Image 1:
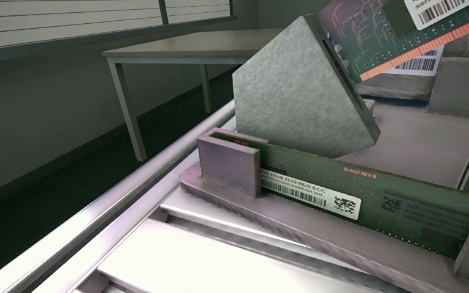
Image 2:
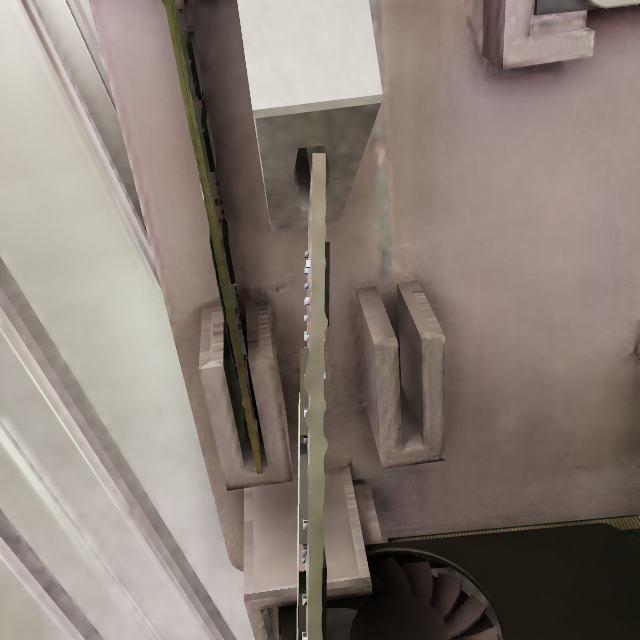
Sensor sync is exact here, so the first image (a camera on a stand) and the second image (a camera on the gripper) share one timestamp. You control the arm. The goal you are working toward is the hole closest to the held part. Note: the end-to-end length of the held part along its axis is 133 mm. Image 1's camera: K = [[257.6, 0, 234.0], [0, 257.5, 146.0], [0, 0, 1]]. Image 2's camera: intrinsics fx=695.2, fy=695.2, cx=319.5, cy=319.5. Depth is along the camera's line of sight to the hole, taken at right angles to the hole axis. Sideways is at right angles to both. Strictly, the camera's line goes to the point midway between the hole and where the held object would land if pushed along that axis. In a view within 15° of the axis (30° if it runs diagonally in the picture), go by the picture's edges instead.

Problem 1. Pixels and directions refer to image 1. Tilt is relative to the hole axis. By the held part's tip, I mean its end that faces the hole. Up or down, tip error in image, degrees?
Up 2°
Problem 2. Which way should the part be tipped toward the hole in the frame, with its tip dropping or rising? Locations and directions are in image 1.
dropping
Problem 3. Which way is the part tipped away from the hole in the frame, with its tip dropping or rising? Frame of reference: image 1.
rising
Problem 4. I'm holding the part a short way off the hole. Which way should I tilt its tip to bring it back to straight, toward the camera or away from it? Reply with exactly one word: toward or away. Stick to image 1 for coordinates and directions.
toward
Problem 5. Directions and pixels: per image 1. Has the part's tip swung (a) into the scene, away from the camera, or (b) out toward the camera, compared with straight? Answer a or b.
a
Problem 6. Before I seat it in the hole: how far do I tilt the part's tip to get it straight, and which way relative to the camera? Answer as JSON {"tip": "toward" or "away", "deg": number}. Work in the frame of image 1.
{"tip": "toward", "deg": 8}
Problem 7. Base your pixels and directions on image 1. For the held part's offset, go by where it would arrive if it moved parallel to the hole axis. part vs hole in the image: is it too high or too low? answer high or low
high
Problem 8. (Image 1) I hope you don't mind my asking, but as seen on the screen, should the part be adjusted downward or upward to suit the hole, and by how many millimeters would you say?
Downward, 10 mm
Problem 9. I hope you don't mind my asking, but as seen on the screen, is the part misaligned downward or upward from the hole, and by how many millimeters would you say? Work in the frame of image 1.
Upward, 10 mm
